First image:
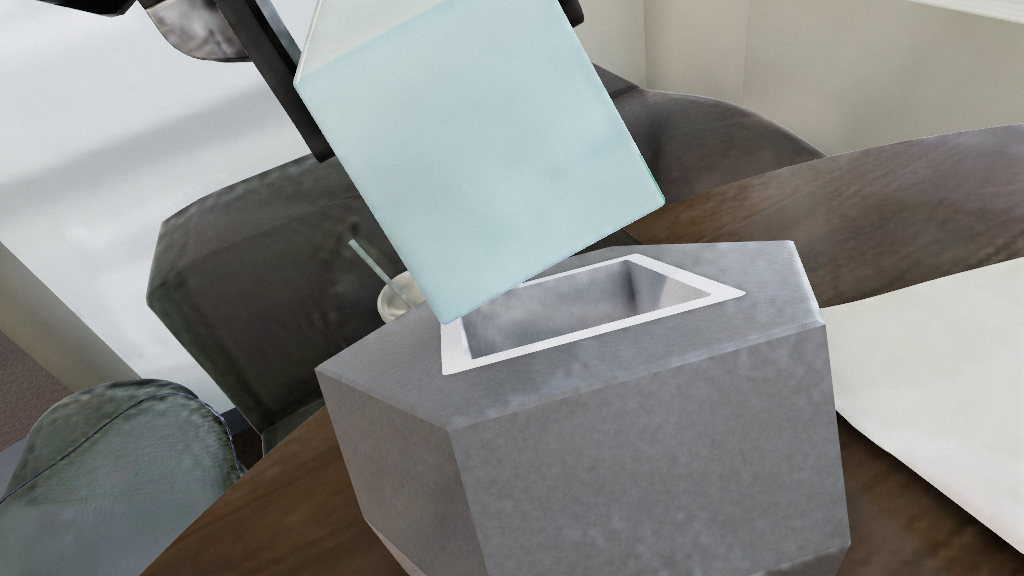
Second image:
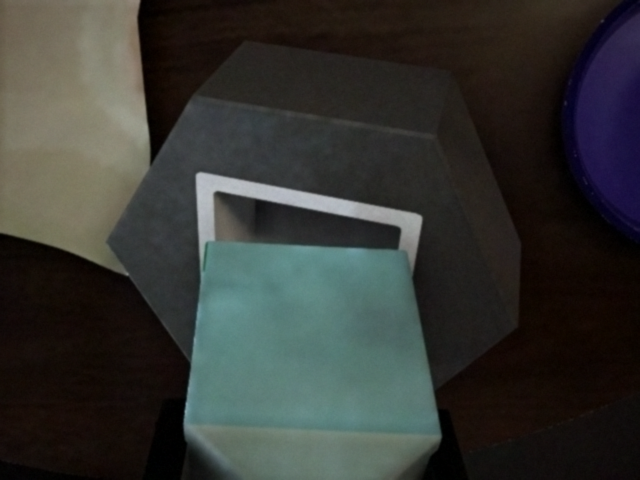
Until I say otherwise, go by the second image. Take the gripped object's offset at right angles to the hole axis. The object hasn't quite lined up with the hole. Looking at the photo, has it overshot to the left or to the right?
It has overshot to the right.

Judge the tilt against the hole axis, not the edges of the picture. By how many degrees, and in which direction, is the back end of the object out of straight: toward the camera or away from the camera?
3°, away from the camera

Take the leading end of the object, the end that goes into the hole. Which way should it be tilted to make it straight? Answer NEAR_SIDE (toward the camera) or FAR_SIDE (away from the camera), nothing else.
FAR_SIDE

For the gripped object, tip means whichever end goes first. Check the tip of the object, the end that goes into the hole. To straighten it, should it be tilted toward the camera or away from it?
Away from it

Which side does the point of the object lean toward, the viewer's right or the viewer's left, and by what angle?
The viewer's left, 17°
